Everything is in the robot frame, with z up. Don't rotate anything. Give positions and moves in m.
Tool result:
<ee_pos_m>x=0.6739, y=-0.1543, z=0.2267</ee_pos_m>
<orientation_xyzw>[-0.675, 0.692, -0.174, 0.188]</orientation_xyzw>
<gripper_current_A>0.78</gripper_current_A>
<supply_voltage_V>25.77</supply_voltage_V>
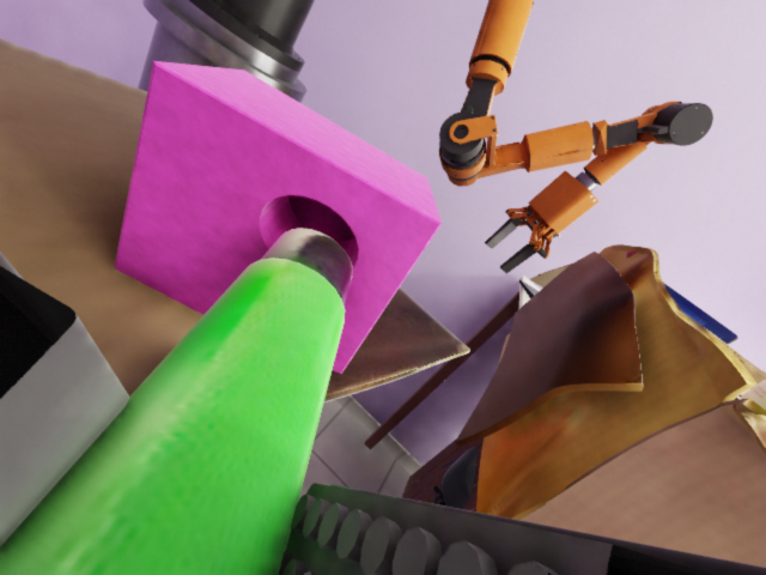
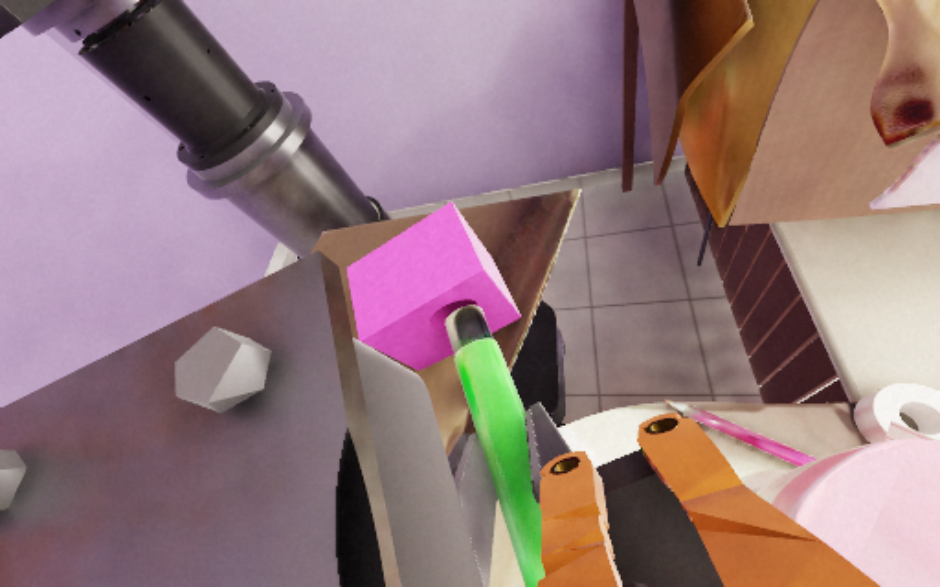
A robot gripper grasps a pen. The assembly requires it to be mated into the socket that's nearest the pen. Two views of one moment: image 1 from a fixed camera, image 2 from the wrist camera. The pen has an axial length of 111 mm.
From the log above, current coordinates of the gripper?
x=0.6739, y=-0.1543, z=0.2267
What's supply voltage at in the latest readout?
25.77 V
